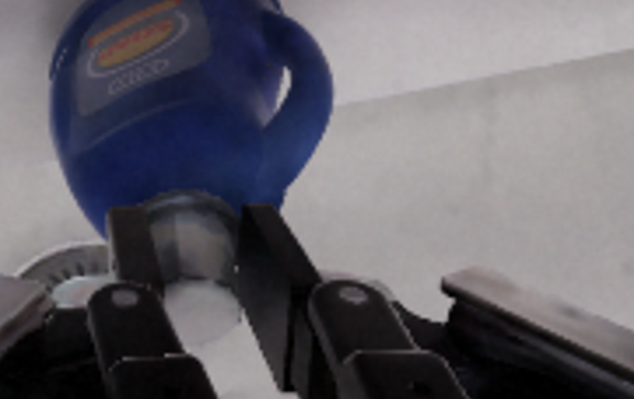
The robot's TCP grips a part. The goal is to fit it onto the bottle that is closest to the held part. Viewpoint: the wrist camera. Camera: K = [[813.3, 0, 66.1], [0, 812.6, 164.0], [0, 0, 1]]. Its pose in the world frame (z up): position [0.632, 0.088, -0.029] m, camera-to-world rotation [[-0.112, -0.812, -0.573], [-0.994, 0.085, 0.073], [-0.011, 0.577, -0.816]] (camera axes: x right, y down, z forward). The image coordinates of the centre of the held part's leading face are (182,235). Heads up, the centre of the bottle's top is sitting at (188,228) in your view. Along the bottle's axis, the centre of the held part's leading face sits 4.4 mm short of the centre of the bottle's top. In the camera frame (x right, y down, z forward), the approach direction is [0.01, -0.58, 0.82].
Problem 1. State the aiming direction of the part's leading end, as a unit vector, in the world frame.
[0.00, -0.03, -1.00]

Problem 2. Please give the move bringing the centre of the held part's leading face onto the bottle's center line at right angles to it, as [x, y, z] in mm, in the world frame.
[-1.8, -1.9, 0.0]

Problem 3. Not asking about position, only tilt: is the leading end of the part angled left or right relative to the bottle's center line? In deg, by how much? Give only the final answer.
Right, 1 degree

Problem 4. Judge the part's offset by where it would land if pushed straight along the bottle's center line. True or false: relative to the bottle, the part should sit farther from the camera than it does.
True

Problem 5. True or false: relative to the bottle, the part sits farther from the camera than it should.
False

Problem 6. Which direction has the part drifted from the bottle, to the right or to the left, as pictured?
It has drifted to the left.

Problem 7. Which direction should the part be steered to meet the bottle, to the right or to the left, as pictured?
It should be steered to the right.

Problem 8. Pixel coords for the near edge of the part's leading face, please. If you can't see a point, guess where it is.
(174,188)

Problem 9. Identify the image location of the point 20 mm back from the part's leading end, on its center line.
(190,300)

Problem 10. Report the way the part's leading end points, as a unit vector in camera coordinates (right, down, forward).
[0.04, -0.58, 0.82]

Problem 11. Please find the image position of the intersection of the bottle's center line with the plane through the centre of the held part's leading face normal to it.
(190,240)

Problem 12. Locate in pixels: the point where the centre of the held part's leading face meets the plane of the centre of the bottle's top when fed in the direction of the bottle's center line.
(180,222)

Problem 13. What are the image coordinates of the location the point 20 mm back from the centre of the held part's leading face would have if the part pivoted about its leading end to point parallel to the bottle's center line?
(192,300)
